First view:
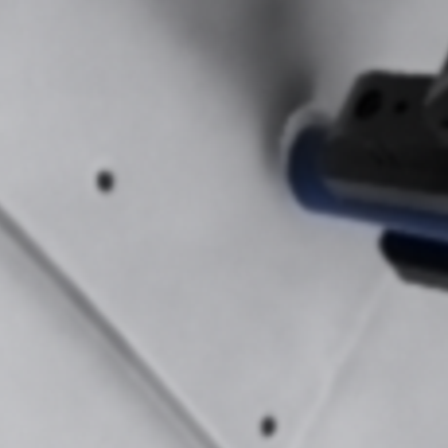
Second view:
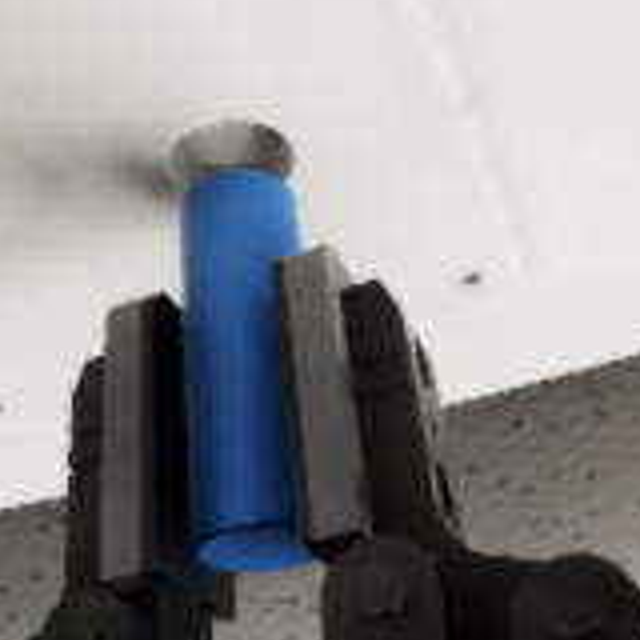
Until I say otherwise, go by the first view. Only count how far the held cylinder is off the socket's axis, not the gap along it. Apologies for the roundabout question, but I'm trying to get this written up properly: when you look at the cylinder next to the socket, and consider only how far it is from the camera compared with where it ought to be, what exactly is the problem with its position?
It's too close to the camera

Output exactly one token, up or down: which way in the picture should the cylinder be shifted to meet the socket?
up

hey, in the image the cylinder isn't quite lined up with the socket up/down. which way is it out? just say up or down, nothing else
down
